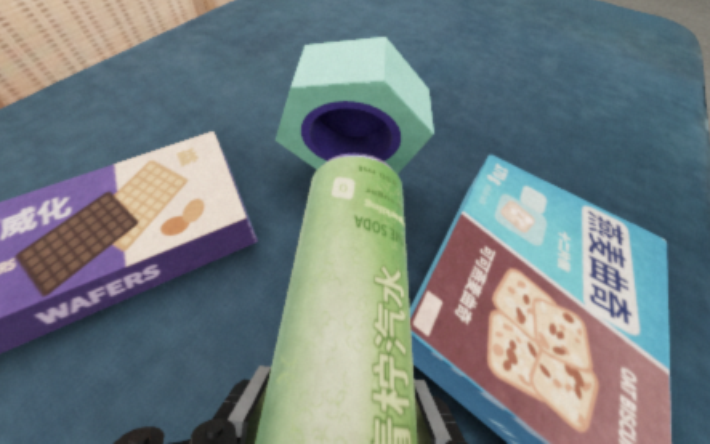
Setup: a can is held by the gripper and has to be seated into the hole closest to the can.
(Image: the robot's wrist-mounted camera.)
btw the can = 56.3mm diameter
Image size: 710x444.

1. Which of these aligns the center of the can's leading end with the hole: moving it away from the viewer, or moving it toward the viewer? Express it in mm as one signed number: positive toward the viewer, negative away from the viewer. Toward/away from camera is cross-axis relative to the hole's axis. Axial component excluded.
-2.9
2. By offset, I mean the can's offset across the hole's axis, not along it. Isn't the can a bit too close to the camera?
Yes
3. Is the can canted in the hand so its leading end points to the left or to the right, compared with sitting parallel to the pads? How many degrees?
Right, 1°
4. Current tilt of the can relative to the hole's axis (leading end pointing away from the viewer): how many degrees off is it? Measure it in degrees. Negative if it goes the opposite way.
6
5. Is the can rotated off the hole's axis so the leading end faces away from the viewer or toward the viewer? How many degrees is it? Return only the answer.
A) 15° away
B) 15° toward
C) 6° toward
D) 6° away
D
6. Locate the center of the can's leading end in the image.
[357, 179]
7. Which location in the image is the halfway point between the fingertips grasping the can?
[338, 403]
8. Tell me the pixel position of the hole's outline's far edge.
[348, 161]
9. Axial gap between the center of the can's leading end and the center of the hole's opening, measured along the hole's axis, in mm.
36.1 mm
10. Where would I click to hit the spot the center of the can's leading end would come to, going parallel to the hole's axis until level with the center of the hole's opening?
[361, 136]
